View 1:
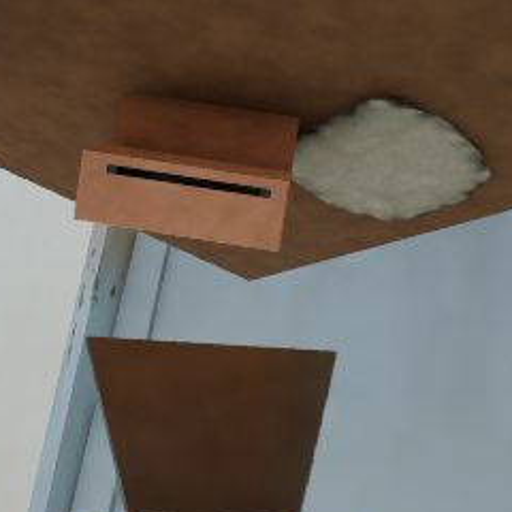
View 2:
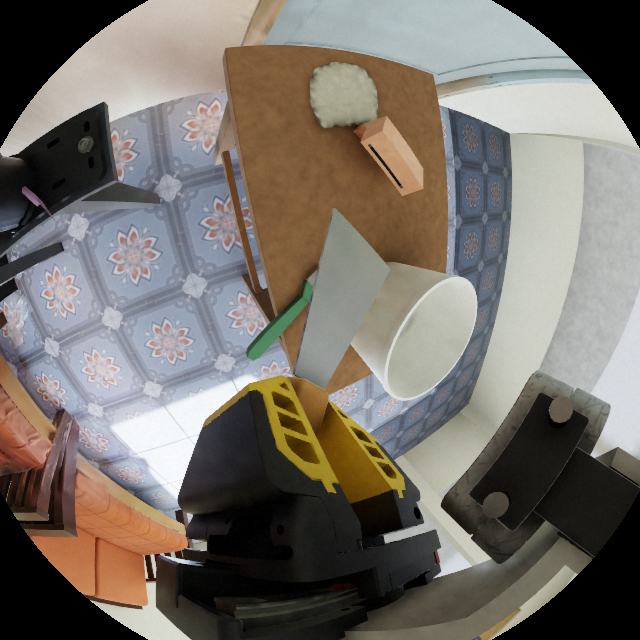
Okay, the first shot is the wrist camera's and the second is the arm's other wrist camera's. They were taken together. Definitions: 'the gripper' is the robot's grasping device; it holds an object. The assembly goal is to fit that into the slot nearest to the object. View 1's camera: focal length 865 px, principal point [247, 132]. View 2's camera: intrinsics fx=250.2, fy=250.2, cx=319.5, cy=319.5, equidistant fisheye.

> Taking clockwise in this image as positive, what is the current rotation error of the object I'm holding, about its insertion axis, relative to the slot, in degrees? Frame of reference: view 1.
-4°

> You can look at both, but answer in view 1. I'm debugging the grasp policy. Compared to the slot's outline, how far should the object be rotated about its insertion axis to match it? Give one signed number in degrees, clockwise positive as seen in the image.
4°

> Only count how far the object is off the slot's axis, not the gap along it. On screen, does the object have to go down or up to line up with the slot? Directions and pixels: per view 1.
Up

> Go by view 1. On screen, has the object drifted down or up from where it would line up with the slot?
Down

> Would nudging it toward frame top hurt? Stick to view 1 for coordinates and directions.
No

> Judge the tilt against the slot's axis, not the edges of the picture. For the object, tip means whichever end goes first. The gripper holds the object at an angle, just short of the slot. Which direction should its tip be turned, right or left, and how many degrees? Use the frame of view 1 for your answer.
Right, 6 degrees

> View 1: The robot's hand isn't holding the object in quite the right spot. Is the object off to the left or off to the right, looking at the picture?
It's off to the right.

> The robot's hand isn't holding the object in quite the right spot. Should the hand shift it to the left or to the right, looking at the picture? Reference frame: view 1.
It should shift it to the left.
